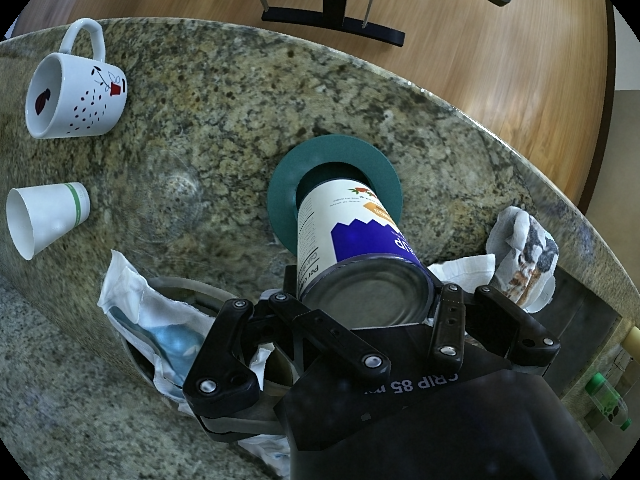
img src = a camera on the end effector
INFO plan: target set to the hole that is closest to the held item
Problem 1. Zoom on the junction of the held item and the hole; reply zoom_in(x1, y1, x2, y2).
zoom_in(220, 80, 460, 320)
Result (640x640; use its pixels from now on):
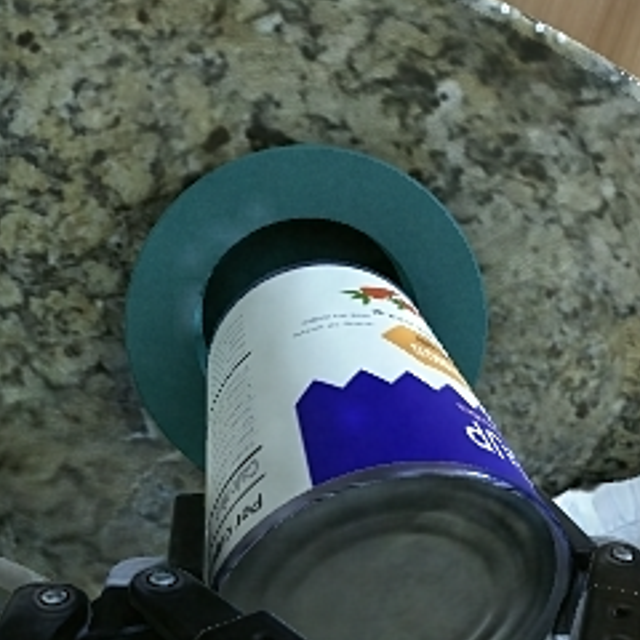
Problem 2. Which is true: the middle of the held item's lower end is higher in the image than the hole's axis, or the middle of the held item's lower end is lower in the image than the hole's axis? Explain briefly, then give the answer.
Leading end at (320, 368), hole at (308, 332)
Gap along the axis ≈ 9.7 mm
Pushed straight in, it lands at (318, 361)
Its miss has a component of 29.3 px down in the image
Scale that way ≈ 2.87 px/mm
Offset = 29.3 / 2.87 = 10.2 mm
Answer: Lower
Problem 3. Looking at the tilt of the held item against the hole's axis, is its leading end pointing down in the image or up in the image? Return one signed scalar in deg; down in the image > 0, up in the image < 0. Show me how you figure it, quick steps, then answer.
Leading end at (320, 368)
50 mm back along its center line: (345, 453)
If it were straight, that would be at (332, 418)
The difference has a component of 36.4 px down in the image
At about 3.57 px/mm, that's 36.4 / 3.57 = 10.2 mm
Its rear end leans asin(10.2 / 50) = 12° that way, so its leading end points up in the image
Answer: -12
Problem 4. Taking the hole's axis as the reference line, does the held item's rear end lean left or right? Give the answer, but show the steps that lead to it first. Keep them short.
Leading end at (320, 368)
50 mm back along its center line: (345, 453)
If it were straight, that would be at (332, 418)
The difference has a component of 15.3 px right
At about 3.78 px/mm, that's 15.3 / 3.78 = 4.0 mm
Its rear end leans asin(4.0 / 50) = 5° that way, so its leading end points left
Answer: Right
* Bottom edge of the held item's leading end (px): (314, 463)
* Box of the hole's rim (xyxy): [194, 217, 420, 439]
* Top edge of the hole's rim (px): (309, 217)
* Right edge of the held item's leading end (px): (429, 366)
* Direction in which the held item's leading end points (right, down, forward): [-0.07, -0.52, 0.85]
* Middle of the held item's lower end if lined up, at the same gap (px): (309, 338)
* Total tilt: 13°
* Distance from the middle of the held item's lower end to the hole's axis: 10.9 mm
